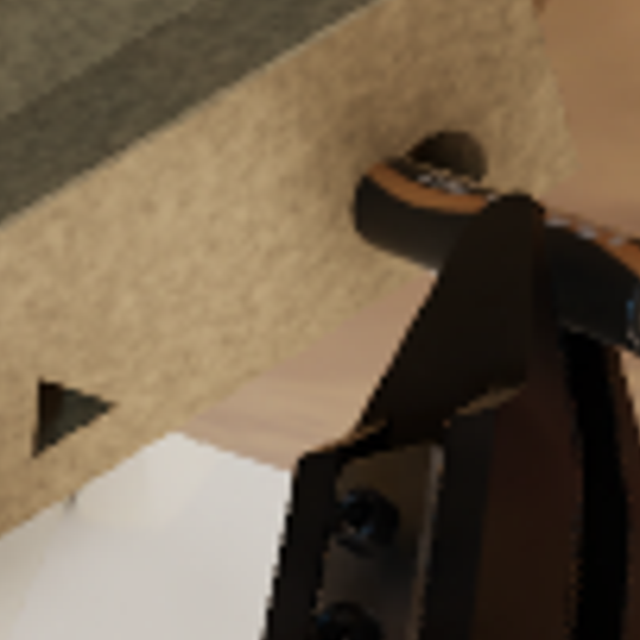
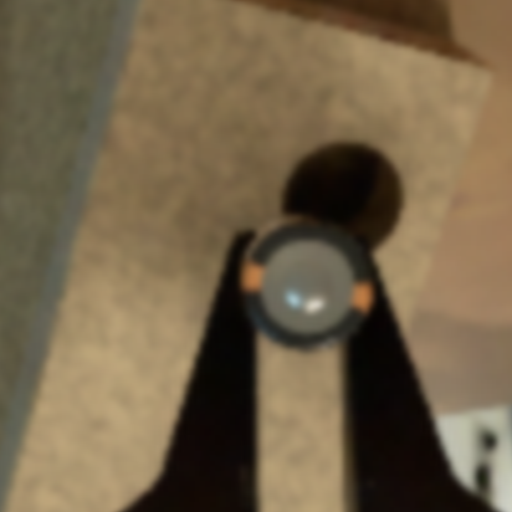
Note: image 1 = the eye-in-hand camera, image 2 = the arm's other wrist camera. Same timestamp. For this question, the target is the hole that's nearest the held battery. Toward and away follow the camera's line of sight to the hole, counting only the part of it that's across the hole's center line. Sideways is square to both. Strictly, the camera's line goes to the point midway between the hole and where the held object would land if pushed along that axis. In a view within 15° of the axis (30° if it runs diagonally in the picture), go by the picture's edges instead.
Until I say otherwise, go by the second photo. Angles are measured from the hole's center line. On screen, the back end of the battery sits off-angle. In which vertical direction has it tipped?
Up
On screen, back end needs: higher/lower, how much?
Lower, 15°
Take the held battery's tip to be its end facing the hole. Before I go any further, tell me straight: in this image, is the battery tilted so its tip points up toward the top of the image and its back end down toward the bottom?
No
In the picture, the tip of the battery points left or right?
right
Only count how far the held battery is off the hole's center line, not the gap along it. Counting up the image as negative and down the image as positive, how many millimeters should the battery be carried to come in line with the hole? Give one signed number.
-5.8 mm
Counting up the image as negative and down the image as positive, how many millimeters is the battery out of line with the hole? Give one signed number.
+5.8 mm
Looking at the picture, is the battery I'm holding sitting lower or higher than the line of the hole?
lower
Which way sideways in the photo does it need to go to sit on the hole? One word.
right
